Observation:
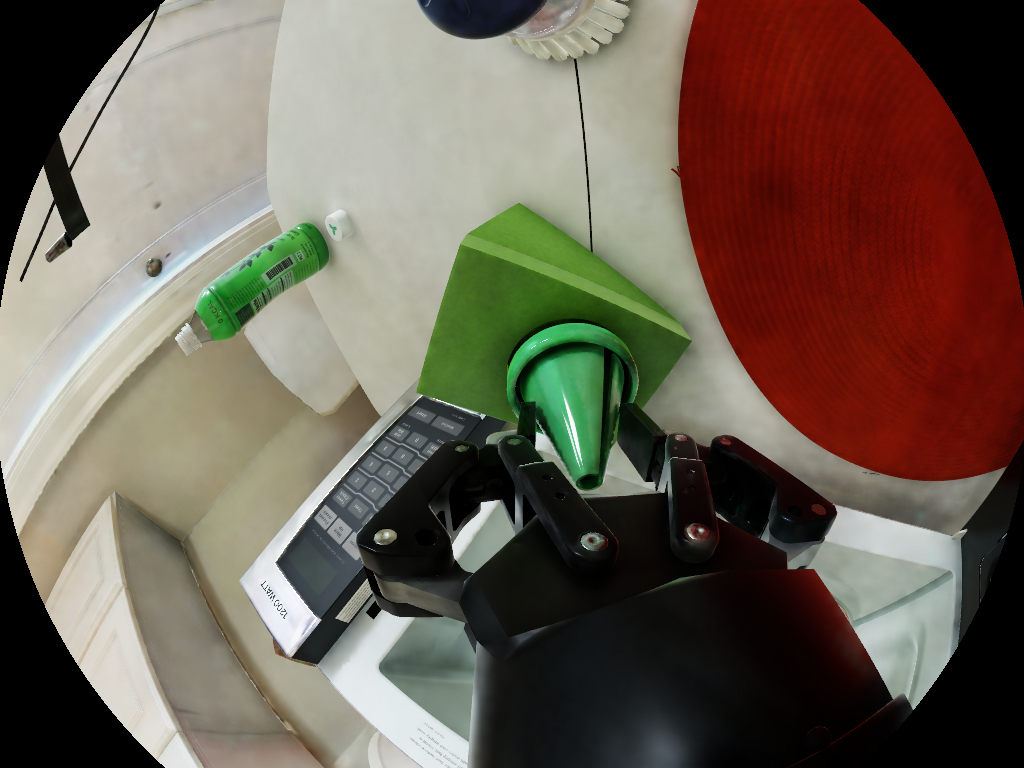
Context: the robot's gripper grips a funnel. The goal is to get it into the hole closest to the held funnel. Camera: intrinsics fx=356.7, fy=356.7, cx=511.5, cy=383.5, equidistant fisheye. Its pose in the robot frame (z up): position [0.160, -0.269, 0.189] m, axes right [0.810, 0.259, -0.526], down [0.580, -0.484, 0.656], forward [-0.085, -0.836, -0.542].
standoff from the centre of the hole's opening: 0.0106 m

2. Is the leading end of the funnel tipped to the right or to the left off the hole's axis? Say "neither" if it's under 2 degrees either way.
neither

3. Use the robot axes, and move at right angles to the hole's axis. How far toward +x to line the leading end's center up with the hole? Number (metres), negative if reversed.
0.0010
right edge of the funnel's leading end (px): [634, 370]

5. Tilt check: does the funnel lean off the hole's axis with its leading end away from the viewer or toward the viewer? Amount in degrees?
1 degree away

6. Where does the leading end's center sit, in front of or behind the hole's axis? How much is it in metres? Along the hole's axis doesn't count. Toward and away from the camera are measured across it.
0.0032 m in front
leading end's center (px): [571, 380]
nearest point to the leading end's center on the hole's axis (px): [570, 385]
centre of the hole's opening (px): [568, 374]

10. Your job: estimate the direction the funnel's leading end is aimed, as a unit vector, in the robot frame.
[-0.39, -0.38, -0.84]
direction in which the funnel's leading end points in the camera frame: [0.02, -0.59, 0.80]

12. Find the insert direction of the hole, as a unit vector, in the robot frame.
[-0.38, -0.36, -0.85]
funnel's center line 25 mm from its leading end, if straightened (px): [576, 411]
